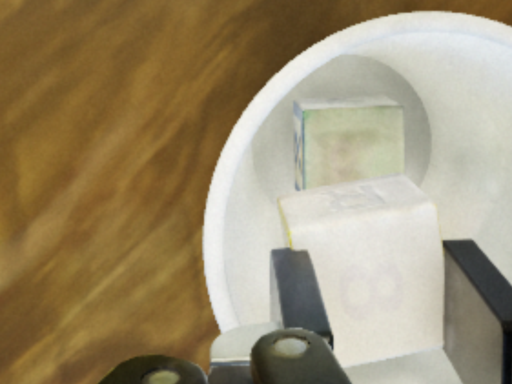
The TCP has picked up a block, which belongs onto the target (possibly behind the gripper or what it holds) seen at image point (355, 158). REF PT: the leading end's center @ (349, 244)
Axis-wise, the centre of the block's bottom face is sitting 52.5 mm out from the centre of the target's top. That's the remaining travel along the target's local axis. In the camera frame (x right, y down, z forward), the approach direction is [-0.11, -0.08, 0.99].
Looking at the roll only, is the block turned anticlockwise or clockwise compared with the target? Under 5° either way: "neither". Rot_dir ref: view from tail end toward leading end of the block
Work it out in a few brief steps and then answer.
Across its leading end, its midline runs from (286, 256) to (412, 232)
Matched to the target, that would run from (285, 248) to (413, 240)
So it's rolled about 8° anticlockwise
Answer: Anticlockwise
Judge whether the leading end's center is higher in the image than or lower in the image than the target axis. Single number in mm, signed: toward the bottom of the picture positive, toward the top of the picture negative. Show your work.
Leading end at (349, 244), target at (355, 158)
Gap along the axis ≈ 52.5 mm
Pushed straight on, it lands at (318, 191)
Its miss has a component of 32.1 px toward the bottom of the picture
Scale that way ≈ 3.41 px/mm
Offset = 32.1 / 3.41 = 9.4 mm
Answer: 9.4
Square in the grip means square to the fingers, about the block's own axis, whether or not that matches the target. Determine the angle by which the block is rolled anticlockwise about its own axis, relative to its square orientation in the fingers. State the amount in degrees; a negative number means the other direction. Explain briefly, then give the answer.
Across its leading end, its midline runs from (286, 256) to (412, 232)
Square in the fingers, that would run from (285, 247) to (413, 241)
So it's rolled about 8° anticlockwise
Answer: 8
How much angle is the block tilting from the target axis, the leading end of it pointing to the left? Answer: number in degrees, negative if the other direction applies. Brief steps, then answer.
Leading end at (349, 244)
20 mm back along its center line: (366, 274)
If it were straight, that would be at (366, 273)
The difference has a component of 0.1 px to the left
At about 4.85 px/mm, that's 0.1 / 4.85 = 0.0 mm
Its tail end leans asin(0.0 / 20) = 0° that way
Answer: 0
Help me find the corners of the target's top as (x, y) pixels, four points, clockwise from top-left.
(302, 109), (405, 104), (406, 206), (304, 212)
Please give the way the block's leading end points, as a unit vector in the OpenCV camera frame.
[-0.10, -0.09, 0.99]
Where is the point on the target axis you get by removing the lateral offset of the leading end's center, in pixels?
(395, 202)
